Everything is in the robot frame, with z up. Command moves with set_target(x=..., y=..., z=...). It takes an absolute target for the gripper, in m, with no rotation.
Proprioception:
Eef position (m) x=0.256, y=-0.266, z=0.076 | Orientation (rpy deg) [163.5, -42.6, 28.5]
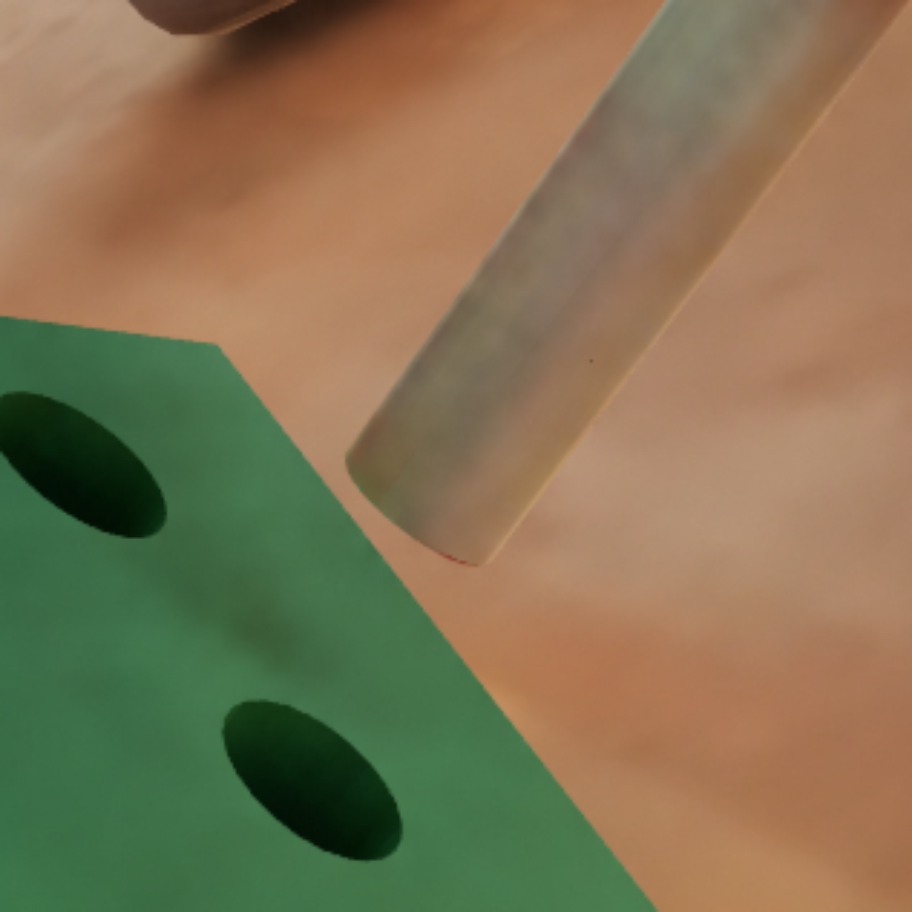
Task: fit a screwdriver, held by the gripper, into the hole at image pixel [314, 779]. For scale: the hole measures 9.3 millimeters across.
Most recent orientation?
[163.5, -42.6, 28.5]
